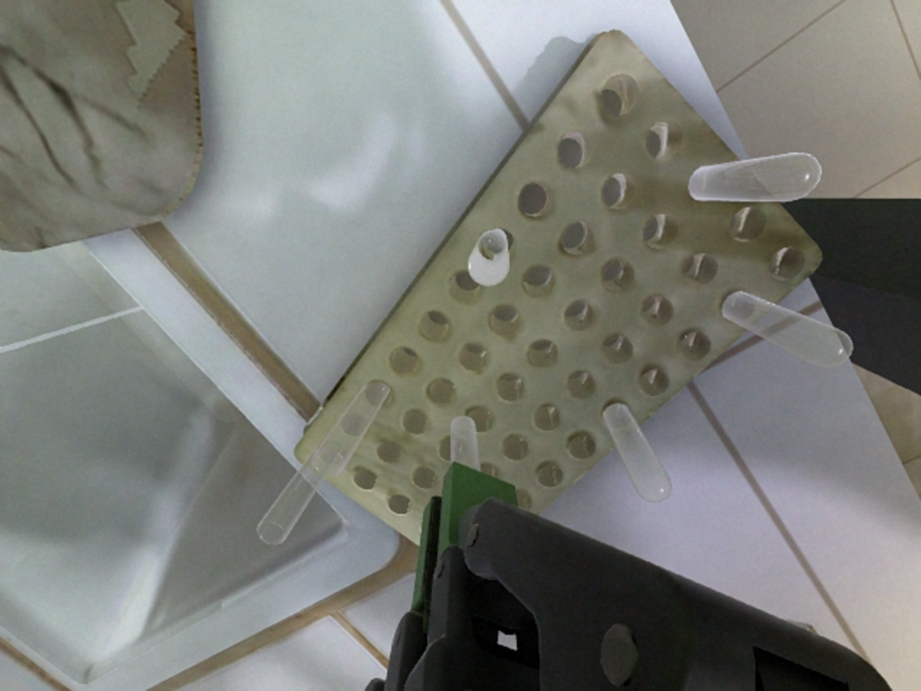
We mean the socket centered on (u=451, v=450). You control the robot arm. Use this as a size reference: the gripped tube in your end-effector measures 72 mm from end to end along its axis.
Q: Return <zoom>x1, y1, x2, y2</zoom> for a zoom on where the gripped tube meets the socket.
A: <zoom>390, 360, 540, 510</zoom>
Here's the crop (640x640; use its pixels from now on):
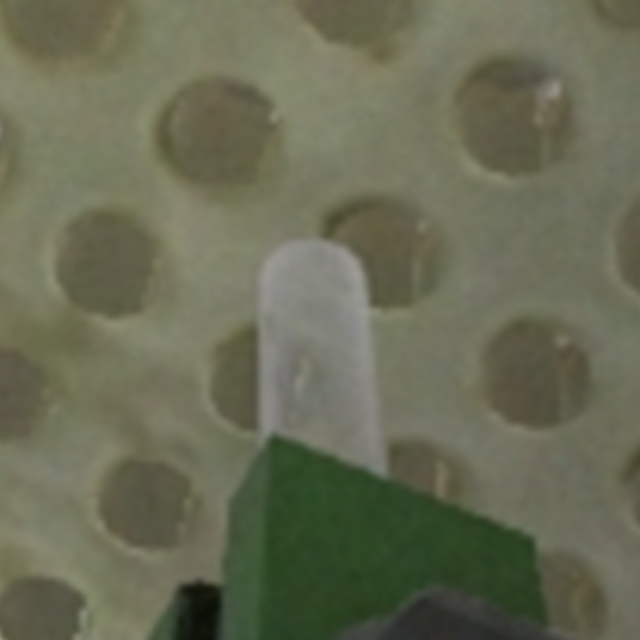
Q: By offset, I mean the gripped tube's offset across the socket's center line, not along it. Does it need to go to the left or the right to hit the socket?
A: left
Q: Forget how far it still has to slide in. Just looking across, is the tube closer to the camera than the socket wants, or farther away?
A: closer
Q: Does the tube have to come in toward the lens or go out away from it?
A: out
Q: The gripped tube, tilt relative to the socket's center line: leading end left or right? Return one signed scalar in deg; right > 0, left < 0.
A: -7
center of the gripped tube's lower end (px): (311, 283)
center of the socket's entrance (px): (263, 387)
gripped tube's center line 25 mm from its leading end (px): (320, 427)
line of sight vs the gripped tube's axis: 31°
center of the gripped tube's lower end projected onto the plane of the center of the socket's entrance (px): (312, 277)
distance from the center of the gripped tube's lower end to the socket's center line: 15 mm
